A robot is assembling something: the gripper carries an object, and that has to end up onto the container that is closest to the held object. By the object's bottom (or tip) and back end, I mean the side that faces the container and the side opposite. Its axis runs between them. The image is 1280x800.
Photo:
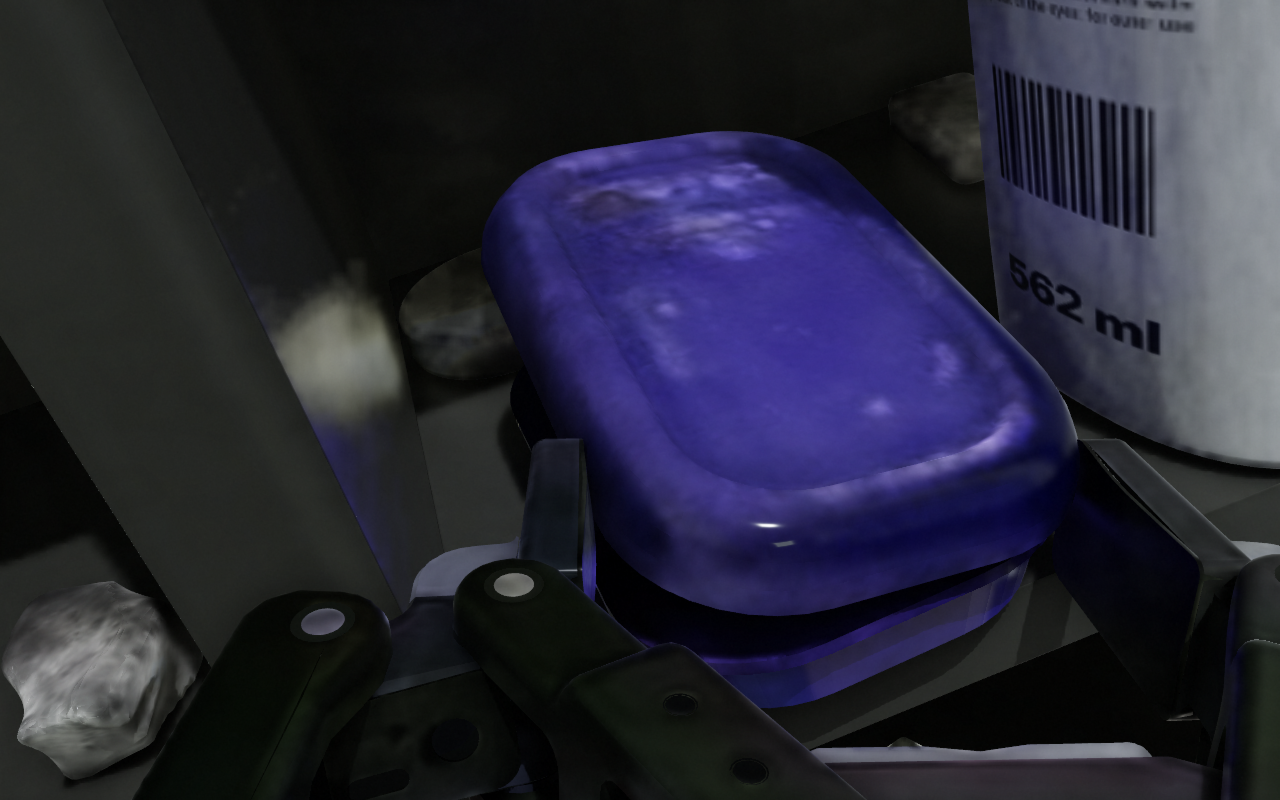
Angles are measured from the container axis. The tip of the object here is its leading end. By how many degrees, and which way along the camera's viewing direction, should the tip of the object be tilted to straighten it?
8° toward the camera
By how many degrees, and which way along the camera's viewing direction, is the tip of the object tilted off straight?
8° away from the camera
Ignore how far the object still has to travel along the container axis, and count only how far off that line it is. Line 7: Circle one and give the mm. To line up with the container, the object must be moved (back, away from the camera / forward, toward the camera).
Back, away from the camera, 4.0 mm
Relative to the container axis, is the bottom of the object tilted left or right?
Left
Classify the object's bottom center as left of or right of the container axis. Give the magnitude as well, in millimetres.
3.2 mm right
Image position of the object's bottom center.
(746, 339)
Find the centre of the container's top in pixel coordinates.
(745, 417)
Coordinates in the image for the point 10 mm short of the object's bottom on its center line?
(752, 288)
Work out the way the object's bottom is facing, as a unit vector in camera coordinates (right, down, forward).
[-0.02, 0.76, 0.65]
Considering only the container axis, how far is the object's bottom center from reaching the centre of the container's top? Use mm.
17.9 mm
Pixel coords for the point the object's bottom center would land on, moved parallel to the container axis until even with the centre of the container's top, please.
(766, 426)
